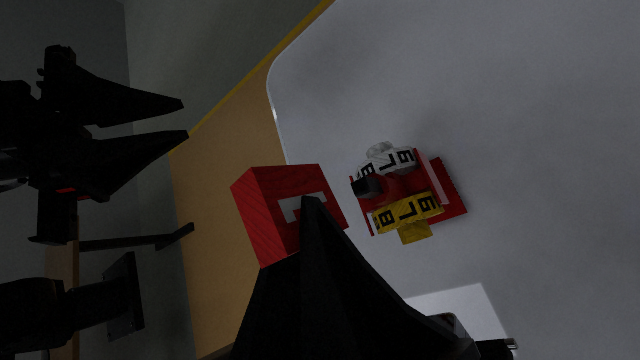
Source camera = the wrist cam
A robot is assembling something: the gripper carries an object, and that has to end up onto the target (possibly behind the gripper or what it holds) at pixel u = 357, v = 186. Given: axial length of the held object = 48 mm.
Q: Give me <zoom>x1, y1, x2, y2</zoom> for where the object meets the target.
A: <zoom>290, 120, 410, 240</zoom>
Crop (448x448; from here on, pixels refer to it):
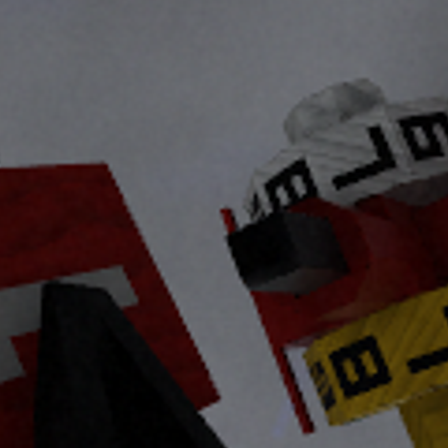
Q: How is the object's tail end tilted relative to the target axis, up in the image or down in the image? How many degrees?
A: 9.6° down
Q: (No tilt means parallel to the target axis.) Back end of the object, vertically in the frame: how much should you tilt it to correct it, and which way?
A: 9.6°, up
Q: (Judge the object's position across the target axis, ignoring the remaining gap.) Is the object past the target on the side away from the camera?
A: Yes
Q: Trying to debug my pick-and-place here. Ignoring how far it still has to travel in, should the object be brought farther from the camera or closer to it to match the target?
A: Closer
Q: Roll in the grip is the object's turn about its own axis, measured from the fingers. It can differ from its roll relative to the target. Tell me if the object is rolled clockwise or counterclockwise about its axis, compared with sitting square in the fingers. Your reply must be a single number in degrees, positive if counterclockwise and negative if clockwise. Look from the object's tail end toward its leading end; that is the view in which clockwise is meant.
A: -0.1
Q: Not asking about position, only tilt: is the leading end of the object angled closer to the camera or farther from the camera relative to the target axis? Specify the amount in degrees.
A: 1.1° closer
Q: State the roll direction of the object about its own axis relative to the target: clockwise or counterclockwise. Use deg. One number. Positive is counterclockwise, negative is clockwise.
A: 8.4
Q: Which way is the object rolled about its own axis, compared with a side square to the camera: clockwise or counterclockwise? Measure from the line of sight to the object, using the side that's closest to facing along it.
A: counterclockwise
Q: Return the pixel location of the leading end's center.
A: (119, 303)
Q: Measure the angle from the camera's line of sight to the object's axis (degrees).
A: 37.4
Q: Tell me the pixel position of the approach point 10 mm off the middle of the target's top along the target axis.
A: (226, 244)
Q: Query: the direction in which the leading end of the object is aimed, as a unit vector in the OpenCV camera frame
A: [0.60, -0.08, 0.80]
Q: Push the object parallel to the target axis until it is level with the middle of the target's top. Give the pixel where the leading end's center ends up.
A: (228, 305)
